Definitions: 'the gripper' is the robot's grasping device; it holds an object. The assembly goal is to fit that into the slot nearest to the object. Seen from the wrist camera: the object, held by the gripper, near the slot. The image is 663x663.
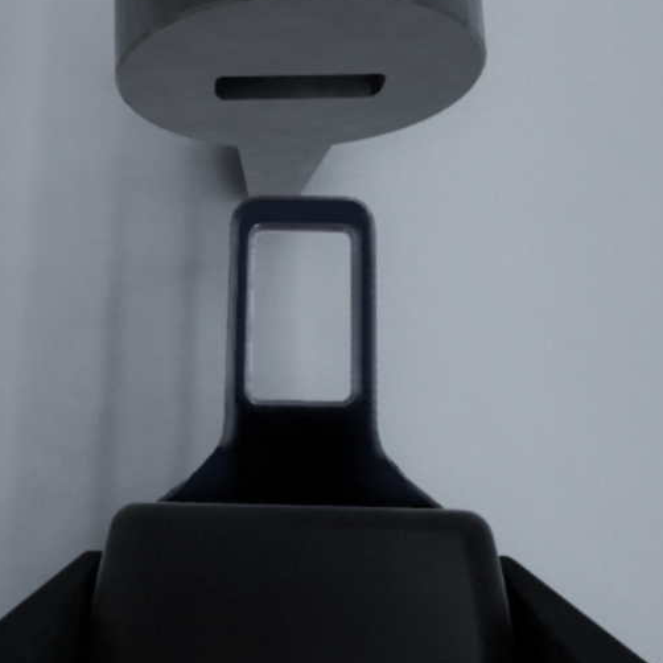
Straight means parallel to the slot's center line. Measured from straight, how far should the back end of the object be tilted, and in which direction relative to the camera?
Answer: 3°, away from the camera
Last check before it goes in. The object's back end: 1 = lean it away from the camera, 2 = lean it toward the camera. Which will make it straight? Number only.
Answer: 1
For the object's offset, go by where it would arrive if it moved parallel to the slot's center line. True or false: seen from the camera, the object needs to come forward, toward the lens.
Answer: False
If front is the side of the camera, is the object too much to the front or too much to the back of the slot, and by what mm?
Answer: Too much to the front, 7.9 mm.
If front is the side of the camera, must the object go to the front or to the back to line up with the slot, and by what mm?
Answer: To the back, 7.9 mm.
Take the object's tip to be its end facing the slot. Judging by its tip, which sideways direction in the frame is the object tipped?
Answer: Right
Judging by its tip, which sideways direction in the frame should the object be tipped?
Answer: Left
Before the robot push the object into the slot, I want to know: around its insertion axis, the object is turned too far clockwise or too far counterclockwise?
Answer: Too far counterclockwise
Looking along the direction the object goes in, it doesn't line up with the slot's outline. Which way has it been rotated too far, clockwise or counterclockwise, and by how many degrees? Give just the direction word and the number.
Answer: counterclockwise 5
